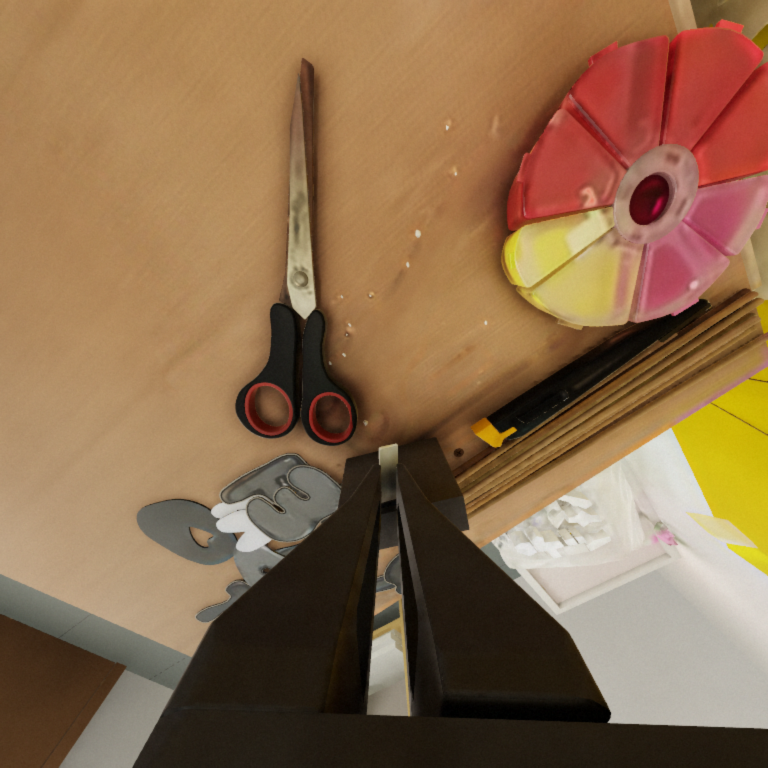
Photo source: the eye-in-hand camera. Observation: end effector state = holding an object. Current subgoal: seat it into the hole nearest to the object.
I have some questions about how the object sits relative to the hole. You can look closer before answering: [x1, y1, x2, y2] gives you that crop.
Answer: [320, 440, 420, 540]
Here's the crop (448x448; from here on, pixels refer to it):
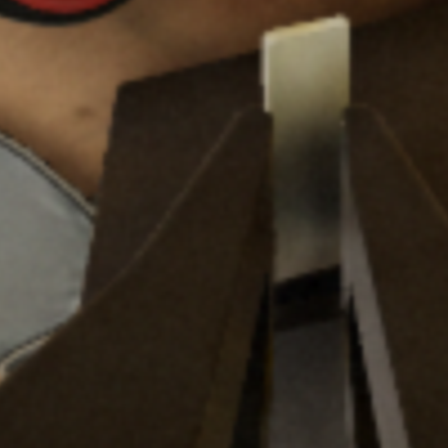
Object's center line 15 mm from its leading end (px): [306, 152]
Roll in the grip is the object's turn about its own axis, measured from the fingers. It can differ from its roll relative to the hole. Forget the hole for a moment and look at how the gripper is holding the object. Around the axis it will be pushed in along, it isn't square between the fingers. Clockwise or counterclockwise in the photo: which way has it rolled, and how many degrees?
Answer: counterclockwise, 17 degrees
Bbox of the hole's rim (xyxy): [264, 269, 352, 308]
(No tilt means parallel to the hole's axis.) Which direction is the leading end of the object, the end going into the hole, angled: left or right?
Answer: left
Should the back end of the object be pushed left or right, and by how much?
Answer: Left, 13°
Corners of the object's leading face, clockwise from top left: [266, 271], [345, 252], [349, 264], [270, 283]
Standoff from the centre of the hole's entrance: 2.6 mm
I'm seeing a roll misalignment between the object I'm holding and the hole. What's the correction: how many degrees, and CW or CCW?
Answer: 13° CW
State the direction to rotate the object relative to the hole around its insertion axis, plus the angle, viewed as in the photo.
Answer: clockwise, 13°
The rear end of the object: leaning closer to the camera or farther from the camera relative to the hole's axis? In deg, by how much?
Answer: 4° closer
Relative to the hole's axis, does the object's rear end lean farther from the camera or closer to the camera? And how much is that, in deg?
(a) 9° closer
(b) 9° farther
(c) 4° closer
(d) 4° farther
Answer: c
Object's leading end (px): [308, 268]
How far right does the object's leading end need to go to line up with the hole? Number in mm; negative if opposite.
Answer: -0.8
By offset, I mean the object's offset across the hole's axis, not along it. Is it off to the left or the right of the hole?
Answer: right
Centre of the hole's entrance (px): [307, 288]
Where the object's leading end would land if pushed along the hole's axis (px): [314, 286]
